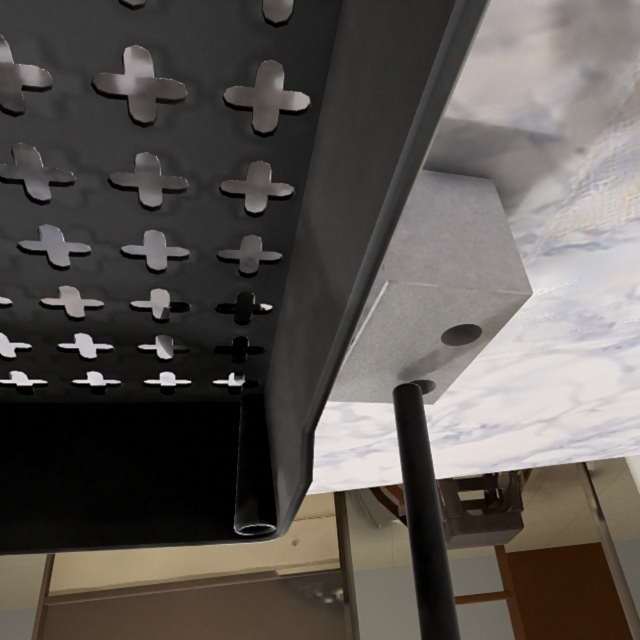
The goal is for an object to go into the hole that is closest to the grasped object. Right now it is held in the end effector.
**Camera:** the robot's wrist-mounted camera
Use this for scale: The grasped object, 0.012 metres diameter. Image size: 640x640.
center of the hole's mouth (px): (418, 388)
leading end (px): (406, 390)
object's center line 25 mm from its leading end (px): (414, 445)
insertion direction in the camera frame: [-0.08, -0.83, 0.55]
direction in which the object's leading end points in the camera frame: [-0.02, -0.76, 0.65]
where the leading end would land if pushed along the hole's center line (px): (403, 376)
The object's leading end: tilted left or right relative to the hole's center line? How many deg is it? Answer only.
2° right
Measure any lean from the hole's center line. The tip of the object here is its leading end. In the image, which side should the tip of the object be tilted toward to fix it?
Left
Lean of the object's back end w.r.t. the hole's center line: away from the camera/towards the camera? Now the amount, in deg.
7° towards
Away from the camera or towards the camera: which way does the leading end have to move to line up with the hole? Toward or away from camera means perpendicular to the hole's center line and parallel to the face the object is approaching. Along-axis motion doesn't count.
away
